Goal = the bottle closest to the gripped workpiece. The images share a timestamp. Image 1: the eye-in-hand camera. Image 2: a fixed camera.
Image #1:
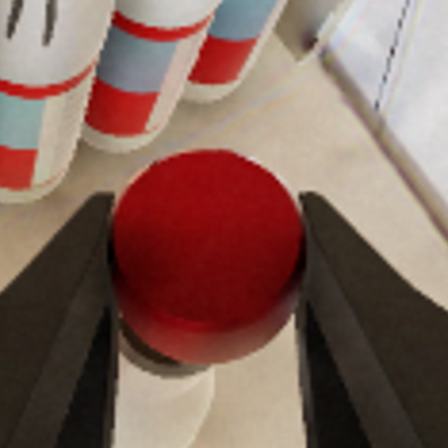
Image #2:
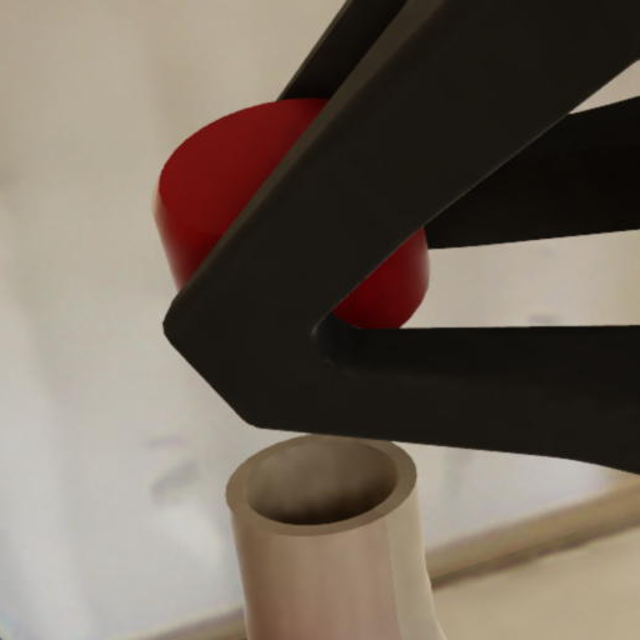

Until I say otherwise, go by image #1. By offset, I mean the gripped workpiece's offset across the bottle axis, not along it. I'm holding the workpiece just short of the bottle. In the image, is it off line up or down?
down
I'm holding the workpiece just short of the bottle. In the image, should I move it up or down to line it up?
up
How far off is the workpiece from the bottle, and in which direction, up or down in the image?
2 mm down
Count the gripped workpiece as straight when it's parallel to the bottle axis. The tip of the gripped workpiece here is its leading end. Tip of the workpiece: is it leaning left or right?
Right.
